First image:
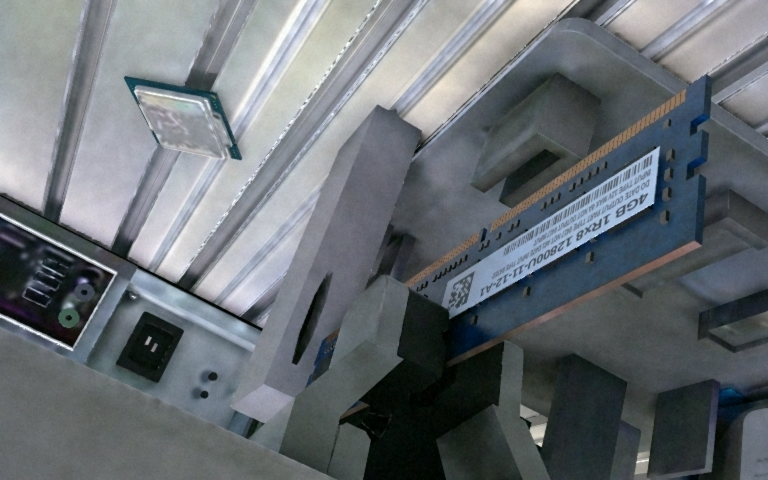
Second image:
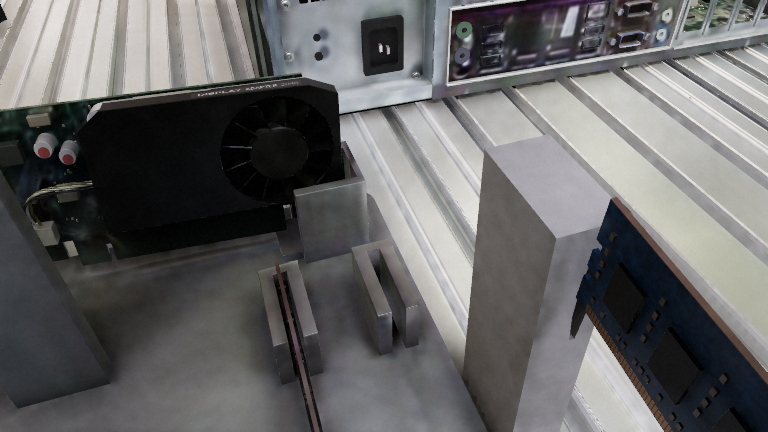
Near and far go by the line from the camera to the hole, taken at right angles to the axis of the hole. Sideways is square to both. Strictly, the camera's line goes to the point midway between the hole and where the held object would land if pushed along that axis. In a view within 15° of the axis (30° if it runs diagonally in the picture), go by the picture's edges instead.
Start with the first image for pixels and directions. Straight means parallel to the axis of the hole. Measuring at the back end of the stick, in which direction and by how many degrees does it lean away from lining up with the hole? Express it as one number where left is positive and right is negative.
-2.9°
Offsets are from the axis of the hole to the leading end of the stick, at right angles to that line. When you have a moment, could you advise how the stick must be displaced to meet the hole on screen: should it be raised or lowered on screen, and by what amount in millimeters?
Raised, 22 mm
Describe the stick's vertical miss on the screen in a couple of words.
Too far down
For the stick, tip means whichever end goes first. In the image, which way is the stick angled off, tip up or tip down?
Tip down
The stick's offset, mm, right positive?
-2 mm
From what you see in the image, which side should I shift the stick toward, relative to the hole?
The right
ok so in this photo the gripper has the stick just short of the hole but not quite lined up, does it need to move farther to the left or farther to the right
farther to the right
